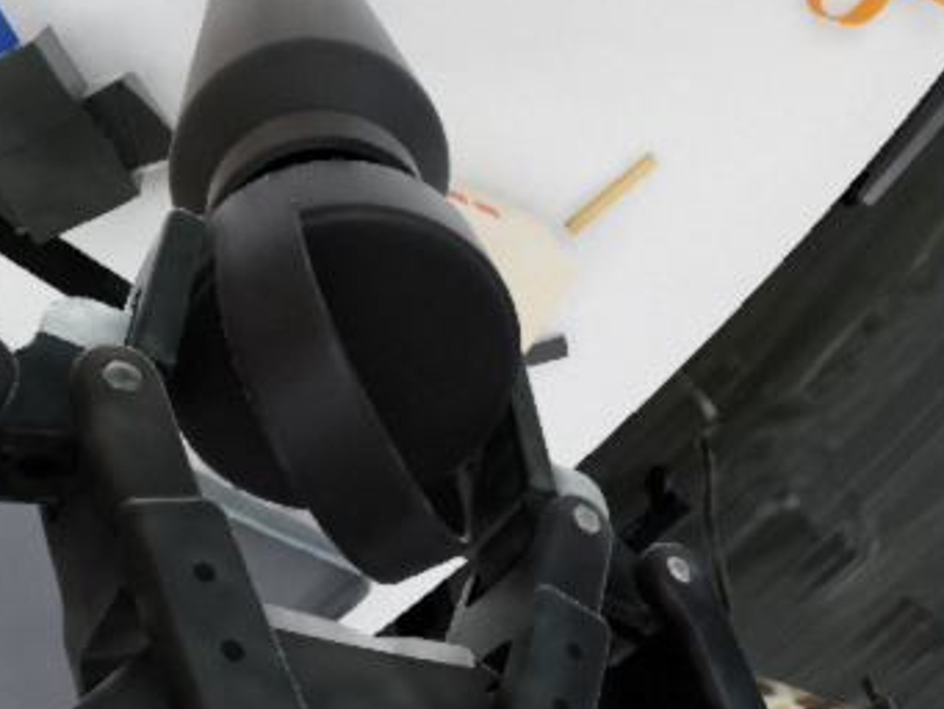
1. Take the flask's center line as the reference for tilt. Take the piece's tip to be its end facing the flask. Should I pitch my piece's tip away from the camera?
No.

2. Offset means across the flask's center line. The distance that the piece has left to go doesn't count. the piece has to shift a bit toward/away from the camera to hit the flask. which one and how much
away, 2.6 mm
